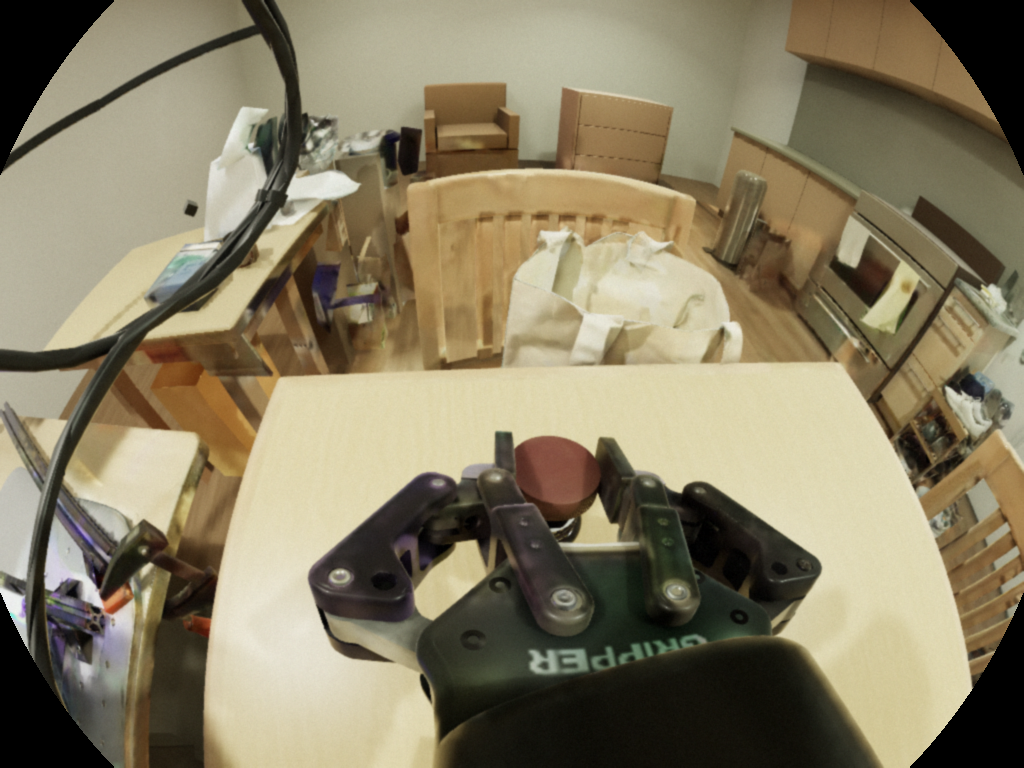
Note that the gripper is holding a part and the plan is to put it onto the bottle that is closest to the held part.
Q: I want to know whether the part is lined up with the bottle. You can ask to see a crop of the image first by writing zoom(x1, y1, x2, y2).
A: zoom(430, 400, 610, 580)
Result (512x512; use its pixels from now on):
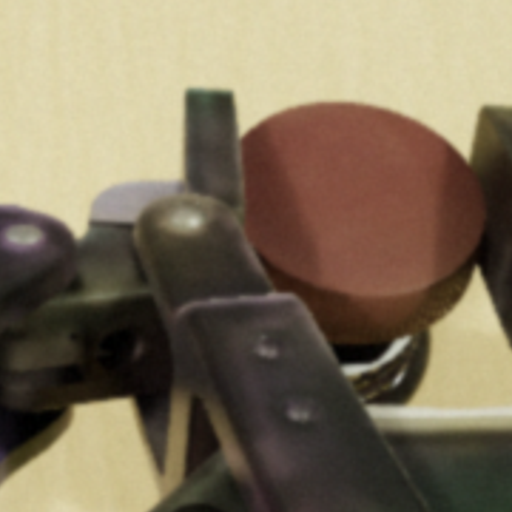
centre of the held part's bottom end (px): [345, 236]
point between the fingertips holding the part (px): [346, 151]
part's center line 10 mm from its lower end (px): [356, 193]
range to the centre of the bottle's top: 20.7 cm
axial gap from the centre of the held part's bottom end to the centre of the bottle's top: 36.2 mm
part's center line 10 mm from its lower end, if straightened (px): [353, 205]
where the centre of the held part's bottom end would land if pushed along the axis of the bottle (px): [320, 325]
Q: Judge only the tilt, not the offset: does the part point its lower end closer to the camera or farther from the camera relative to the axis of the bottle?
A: closer
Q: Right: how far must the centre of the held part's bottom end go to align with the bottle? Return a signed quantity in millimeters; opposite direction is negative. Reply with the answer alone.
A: 0.3
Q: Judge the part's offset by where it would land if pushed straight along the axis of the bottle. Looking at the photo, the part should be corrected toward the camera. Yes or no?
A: No
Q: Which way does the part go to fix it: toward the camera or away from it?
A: Away from the camera, 7.8 mm.
